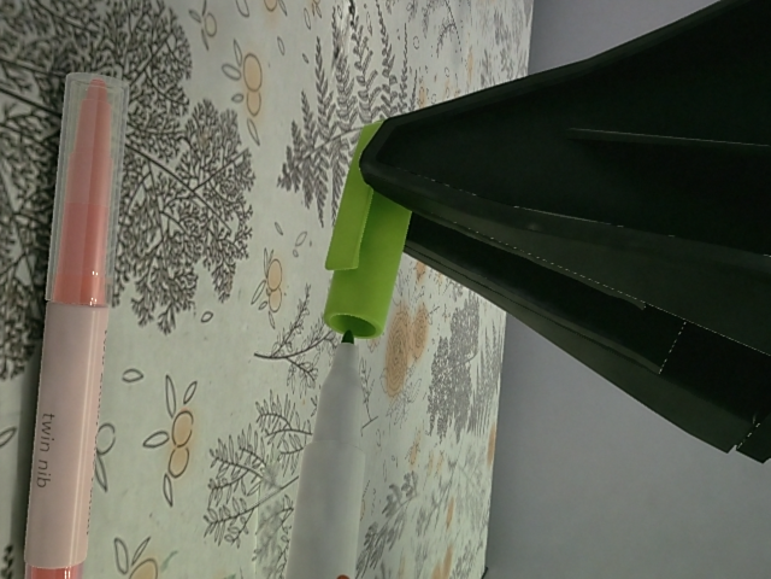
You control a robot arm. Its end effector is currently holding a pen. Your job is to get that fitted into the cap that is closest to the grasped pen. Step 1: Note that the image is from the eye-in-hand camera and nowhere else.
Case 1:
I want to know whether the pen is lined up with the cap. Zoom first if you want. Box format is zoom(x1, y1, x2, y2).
zoom(240, 270, 470, 500)
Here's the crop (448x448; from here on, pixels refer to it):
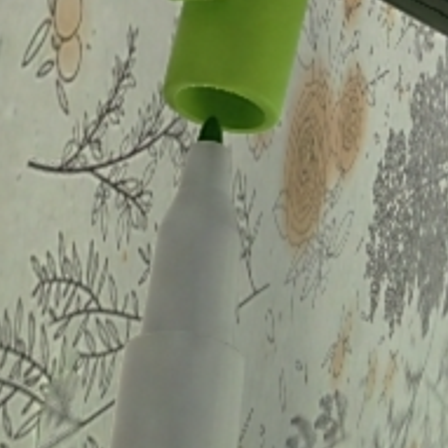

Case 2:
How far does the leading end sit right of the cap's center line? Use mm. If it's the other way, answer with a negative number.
-0.4

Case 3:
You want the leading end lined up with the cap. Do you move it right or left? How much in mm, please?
Right, 0.4 mm

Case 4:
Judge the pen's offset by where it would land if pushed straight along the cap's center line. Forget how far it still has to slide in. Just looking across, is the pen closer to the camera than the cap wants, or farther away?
farther away

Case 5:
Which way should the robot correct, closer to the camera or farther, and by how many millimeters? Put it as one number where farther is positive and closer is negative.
-1.5 mm

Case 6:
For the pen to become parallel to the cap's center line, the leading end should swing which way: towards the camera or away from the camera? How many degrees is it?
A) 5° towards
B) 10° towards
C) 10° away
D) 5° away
B

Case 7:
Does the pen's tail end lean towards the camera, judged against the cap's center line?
Yes
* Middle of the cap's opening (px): (220,107)
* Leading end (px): (213,116)
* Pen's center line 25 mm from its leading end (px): (182,372)
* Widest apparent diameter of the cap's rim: 92 px
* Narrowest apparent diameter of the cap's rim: 34 px
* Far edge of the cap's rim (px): (216,123)

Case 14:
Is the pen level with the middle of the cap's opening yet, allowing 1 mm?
Yes
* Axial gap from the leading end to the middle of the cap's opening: 0.4 mm
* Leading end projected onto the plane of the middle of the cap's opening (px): (214,112)
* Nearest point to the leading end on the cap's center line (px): (219,111)
